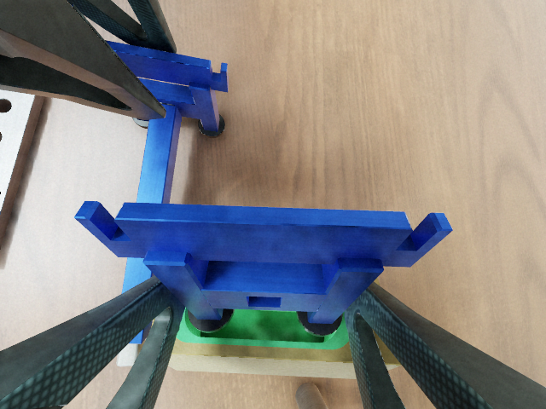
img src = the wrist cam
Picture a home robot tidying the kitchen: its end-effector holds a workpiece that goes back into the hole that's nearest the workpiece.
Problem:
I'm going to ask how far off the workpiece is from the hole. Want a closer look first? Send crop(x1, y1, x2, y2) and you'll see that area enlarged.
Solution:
crop(100, 119, 390, 409)
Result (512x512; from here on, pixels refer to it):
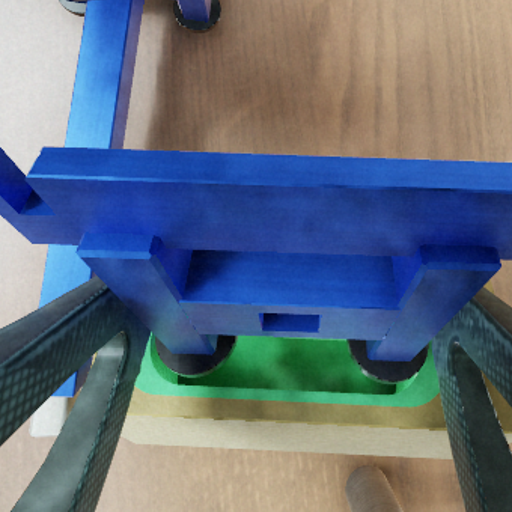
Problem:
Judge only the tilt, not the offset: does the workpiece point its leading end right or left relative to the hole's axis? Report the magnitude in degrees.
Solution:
0 degrees
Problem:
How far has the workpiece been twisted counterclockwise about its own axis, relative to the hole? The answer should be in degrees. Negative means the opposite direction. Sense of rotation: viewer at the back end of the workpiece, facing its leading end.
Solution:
+1
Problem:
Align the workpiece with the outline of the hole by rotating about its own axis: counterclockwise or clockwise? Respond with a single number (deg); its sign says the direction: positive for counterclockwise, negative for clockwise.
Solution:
-1
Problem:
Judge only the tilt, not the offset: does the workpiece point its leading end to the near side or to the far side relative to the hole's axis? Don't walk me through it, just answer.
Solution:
Far side
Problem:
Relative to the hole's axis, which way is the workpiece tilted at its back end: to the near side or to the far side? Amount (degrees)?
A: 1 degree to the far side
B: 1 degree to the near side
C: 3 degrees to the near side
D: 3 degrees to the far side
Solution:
C
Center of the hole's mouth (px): [285, 340]
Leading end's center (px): [292, 336]
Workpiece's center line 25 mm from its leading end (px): [291, 307]
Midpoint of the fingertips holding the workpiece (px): [291, 288]
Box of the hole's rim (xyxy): [151, 293, 420, 394]
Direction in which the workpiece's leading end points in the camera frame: [-0.02, 0.62, 0.78]
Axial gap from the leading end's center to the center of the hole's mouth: 4.0 mm
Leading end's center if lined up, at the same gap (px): [285, 335]
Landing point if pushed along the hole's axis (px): [292, 341]
